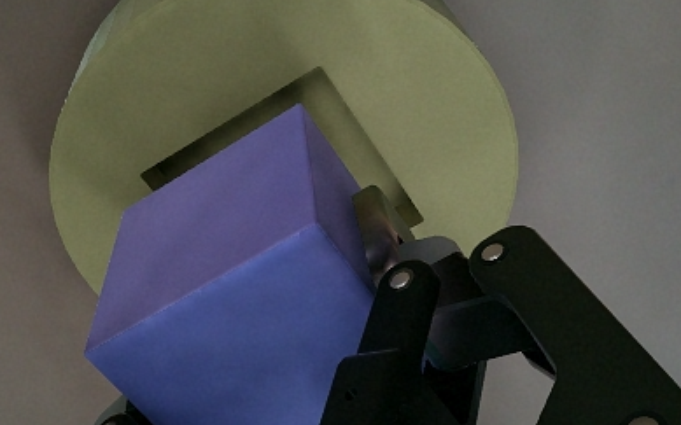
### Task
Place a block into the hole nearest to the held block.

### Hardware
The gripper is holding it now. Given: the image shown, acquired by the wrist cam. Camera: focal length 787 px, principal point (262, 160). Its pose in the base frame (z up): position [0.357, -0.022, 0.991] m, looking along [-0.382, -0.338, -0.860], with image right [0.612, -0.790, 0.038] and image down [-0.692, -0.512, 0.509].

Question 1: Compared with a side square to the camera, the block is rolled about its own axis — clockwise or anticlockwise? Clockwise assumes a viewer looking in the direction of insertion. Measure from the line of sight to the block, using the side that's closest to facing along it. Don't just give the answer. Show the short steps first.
Across its leading end, its midline runs from (185, 282) to (358, 183)
Square to the camera, that would run from (165, 238) to (373, 231)
So it's rolled about 32° anticlockwise
Answer: Anticlockwise
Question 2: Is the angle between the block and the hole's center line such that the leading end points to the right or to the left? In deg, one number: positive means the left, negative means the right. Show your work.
Leading end at (269, 234)
50 mm back along its center line: (273, 351)
If it were straight, that would be at (279, 360)
The difference has a component of 4.5 px to the left
At about 4.26 px/mm, that's 4.5 / 4.26 = 1.1 mm
Its tail end leans asin(1.1 / 50) = 1° that way, so its leading end points to the right
Answer: -1
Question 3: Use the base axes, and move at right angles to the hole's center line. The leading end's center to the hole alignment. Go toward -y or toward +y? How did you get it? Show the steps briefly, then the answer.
Move to the right ≈ 6.0 mm, along [0.68, -0.73, 0.00]
Move further from the camera ≈ 2.7 mm, along [-0.73, -0.68, 0.00]
y: 6.0 × -0.73 + 2.7 × -0.68 = -6.2 mm
Answer: -y
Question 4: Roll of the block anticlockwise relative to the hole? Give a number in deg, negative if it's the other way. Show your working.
Across its leading end, its midline runs from (185, 282) to (358, 183)
Matched to the hole, that would run from (185, 281) to (359, 184)
So it's rolled about 1° anticlockwise
Answer: 1
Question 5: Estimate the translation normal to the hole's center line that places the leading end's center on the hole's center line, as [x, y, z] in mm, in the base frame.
[2.0, -6.2, 0.0]
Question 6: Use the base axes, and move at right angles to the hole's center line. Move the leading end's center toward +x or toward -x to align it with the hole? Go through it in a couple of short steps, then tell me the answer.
Move to the right ≈ 6.0 mm, along [0.68, -0.73, 0.00]
Move further from the camera ≈ 2.7 mm, along [-0.73, -0.68, 0.00]
x: 6.0 × 0.68 + 2.7 × -0.73 = 2.1 mm
Answer: +x
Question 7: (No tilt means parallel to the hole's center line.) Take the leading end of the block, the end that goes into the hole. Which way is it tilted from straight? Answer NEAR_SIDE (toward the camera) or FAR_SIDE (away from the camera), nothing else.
FAR_SIDE
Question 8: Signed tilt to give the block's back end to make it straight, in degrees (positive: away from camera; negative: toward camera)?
+3°
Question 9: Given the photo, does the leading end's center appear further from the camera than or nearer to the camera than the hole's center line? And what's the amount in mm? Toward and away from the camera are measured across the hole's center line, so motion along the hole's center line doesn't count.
Nearer, 2.7 mm
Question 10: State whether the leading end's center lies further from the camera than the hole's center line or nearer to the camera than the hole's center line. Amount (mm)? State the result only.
Nearer, 2.7 mm
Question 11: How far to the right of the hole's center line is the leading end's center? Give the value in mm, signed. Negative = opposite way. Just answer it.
-6.0
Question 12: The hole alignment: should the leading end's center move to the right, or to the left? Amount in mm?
Right, 6.0 mm
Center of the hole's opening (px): (285, 198)
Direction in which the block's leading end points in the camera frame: [-0.01, -0.46, 0.89]
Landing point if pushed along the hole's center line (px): (266, 192)
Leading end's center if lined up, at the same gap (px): (290, 240)
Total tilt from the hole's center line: 3°
